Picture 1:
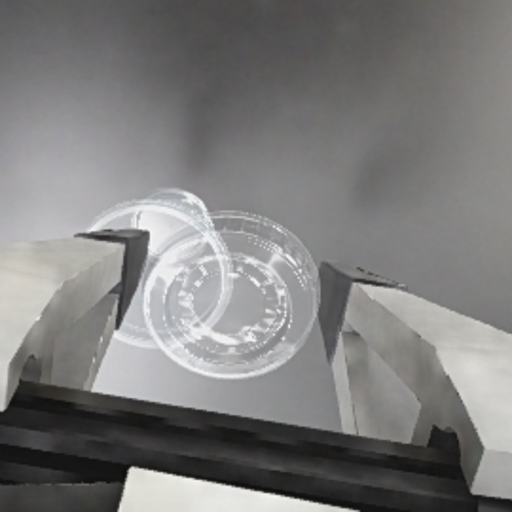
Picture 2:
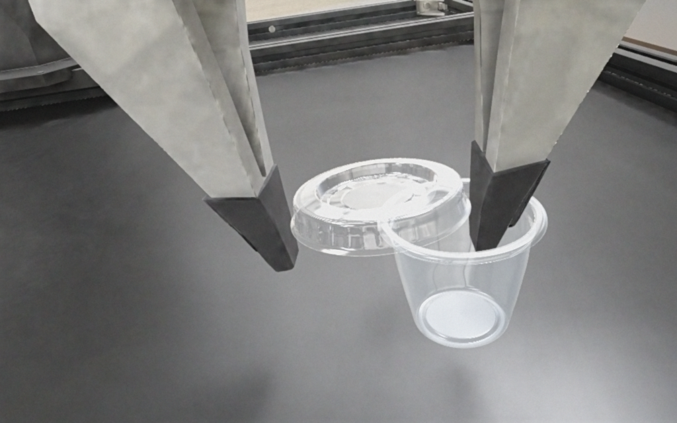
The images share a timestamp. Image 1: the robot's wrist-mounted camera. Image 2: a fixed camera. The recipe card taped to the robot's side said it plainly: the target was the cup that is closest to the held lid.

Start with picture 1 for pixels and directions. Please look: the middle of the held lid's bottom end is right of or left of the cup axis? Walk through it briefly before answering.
Leading end at [228, 293], cup at [151, 278]
Gap along the axis ≈ 2.8 mm
Pushed straight on, it lands at [229, 288]
Its miss has a component of 78.6 px right
Scale that way ≈ 3.78 px/mm
Offset = 78.6 / 3.78 = 20.8 mm
Answer: right

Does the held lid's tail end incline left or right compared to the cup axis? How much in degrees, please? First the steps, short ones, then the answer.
Leading end at [228, 293]
10 mm back along its center line: [227, 316]
If it were straight, that would be at [226, 313]
The difference has a component of 1.1 px right
At about 4.09 px/mm, that's 1.1 / 4.09 = 0.3 mm
Its tail end leans asin(0.3 / 10) = 2° that way, so its leading end points left
Answer: right, 2°

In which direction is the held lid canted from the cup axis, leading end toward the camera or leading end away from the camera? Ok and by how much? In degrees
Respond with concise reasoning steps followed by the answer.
Leading end at [228, 293]
10 mm back along its center line: [227, 316]
If it were straight, that would be at [226, 313]
The difference has a component of 2.7 px away from the camera
At about 3.65 px/mm, that's 2.7 / 3.65 = 0.7 mm
Its tail end leans asin(0.7 / 10) = 4° that way, so its leading end points toward the camera
Answer: toward, 4°
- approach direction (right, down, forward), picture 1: [0.07, -0.27, 0.96]
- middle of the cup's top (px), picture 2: [459, 212]
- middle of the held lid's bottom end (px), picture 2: [379, 211]
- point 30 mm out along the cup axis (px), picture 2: [457, 101]
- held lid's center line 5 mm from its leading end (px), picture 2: [377, 194]
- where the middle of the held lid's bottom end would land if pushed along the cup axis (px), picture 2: [379, 220]

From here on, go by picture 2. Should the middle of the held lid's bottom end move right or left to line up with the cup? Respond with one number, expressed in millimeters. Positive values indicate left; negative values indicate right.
-20.8

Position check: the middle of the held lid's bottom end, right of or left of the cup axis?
left
